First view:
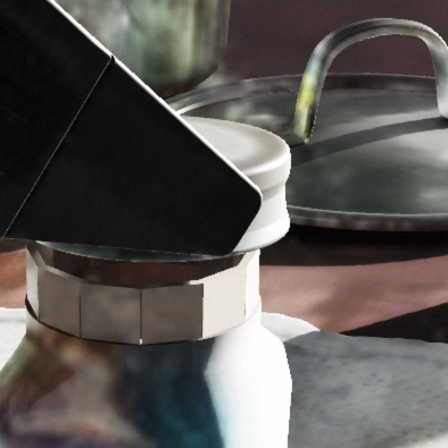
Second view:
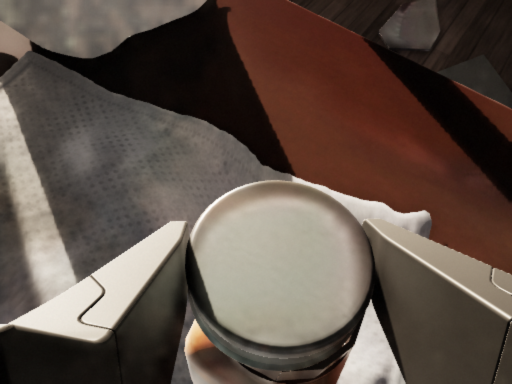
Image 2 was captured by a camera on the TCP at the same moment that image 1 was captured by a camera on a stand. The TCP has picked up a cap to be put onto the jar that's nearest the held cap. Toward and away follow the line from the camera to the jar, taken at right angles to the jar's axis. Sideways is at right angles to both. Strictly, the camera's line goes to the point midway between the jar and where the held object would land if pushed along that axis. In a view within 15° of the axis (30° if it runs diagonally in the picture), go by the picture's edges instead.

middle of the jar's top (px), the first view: [142, 245]
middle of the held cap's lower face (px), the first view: [155, 223]
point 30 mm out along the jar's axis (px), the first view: [142, 54]
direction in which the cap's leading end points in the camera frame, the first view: [-0.01, 0.93, 0.37]
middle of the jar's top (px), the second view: [292, 294]
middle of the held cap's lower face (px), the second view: [276, 280]
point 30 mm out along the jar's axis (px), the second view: [321, 234]
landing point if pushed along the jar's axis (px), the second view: [274, 283]
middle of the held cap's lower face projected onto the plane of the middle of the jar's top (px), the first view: [155, 235]
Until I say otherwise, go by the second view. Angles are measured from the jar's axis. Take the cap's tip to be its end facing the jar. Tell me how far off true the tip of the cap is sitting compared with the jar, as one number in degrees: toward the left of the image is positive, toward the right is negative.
-4°
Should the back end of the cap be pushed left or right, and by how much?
Right, 4°
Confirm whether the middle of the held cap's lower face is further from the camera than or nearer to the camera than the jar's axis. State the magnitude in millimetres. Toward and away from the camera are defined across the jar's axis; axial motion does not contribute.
0.8 mm further
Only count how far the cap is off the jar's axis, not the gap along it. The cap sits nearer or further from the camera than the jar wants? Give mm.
Further, 0.8 mm.
